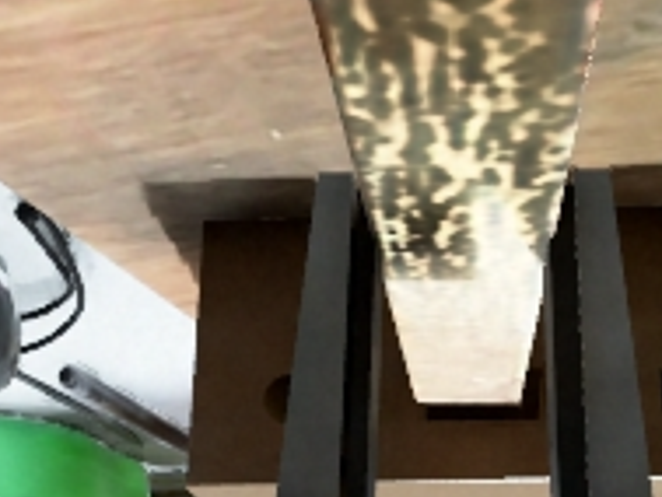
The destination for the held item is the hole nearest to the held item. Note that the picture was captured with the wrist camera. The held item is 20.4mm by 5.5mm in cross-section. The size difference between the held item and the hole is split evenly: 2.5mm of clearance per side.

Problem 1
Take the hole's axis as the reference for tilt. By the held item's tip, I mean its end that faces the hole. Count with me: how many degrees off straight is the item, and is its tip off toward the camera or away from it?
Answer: 7 degrees, away from the camera.
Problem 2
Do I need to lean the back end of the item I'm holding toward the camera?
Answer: No.
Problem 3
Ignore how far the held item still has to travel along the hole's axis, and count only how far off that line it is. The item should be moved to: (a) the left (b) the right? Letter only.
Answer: b
